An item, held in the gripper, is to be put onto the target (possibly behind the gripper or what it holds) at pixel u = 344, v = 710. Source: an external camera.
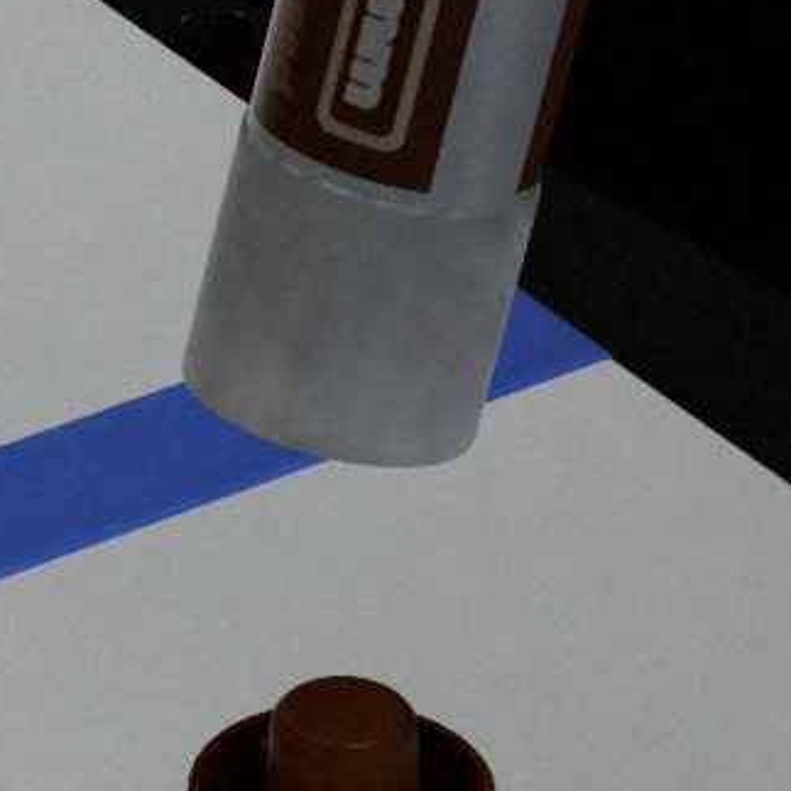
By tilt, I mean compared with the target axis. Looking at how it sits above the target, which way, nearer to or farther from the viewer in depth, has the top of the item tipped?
Away from the viewer
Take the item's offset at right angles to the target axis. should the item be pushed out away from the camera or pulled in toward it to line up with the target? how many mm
pulled in toward the camera, 3 mm
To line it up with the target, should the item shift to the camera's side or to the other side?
the camera's side
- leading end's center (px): (327, 404)
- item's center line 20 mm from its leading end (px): (408, 91)
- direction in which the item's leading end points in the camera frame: [-0.24, 0.88, 0.41]
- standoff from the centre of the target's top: 20 mm
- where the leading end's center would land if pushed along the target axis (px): (319, 684)
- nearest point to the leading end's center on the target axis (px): (353, 428)
